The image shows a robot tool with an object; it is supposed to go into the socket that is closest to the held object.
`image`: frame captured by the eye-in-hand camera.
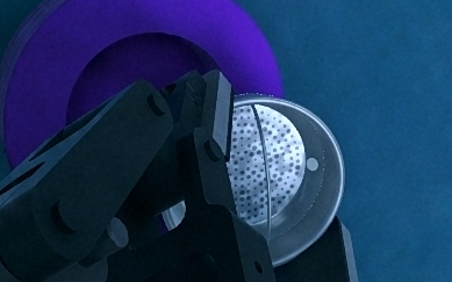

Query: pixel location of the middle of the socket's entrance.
(152, 118)
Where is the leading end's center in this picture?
(241, 165)
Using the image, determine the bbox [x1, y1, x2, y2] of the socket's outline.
[66, 32, 232, 202]
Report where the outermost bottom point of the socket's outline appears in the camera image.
(152, 202)
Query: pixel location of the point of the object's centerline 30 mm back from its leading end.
(268, 213)
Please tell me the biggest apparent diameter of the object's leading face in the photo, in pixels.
146 px
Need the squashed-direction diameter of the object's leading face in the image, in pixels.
131 px
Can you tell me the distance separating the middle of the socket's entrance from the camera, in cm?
23.5 cm
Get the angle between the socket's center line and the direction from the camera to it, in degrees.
18°
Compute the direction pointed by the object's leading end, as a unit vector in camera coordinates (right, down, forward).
[-0.17, -0.24, 0.96]
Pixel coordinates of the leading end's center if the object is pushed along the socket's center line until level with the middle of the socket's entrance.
(213, 146)
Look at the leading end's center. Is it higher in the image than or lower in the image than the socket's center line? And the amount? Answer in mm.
lower, 10 mm
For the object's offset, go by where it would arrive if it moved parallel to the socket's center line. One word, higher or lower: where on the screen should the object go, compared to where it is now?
higher
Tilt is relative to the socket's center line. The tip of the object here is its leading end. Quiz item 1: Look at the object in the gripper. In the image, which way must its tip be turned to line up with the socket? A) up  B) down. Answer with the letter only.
B
